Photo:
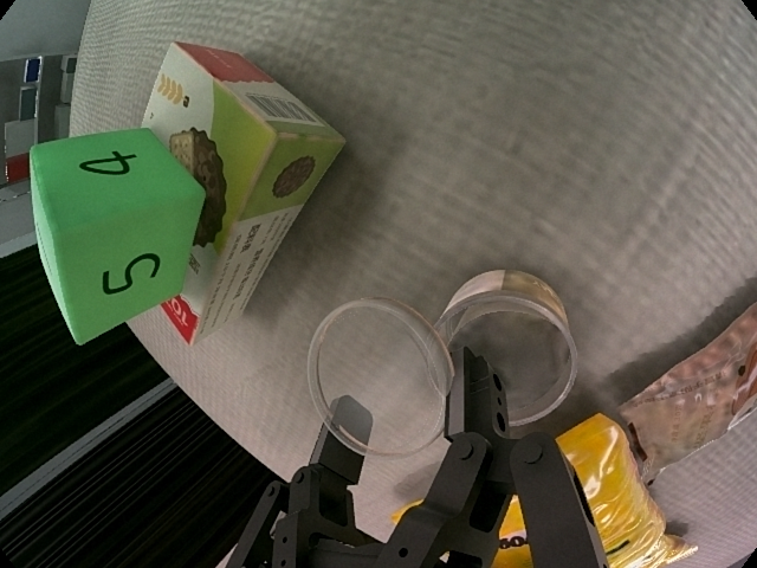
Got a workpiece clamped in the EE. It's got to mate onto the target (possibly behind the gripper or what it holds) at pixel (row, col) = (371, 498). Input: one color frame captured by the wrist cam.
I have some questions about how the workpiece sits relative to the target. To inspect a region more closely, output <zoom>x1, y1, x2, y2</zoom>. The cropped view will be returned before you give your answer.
<zoom>200, 60, 670, 530</zoom>
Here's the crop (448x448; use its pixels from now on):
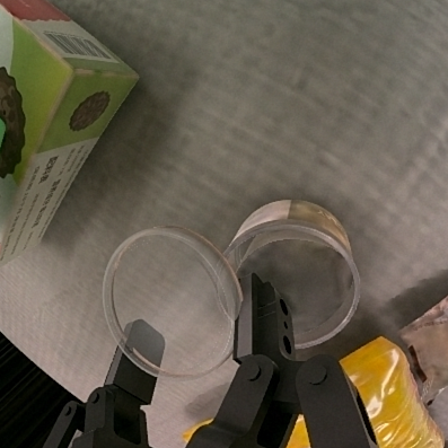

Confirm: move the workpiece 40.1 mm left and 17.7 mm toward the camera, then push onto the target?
Not yet. That move goes the wrong way. Swing the workpiece's rear end 14.3° right and 17.4° away from the camera, pivoting on its leading end. Move the workpiece 40.1 mm right and 17.7 mm toward the camera. Then guide it straight on.

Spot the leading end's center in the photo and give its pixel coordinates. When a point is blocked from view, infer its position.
(169, 304)

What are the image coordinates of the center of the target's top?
(284, 296)

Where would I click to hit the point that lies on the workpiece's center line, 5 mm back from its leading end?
(162, 307)

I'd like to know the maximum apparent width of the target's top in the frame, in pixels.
149 px

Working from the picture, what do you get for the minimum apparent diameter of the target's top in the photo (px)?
125 px

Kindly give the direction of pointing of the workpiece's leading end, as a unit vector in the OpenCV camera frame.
[0.54, 0.02, 0.84]

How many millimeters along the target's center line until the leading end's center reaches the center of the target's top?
12.1 mm

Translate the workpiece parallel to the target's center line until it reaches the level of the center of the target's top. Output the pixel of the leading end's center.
(181, 288)

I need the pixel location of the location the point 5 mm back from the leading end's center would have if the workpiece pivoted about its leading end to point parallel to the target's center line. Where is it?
(163, 312)
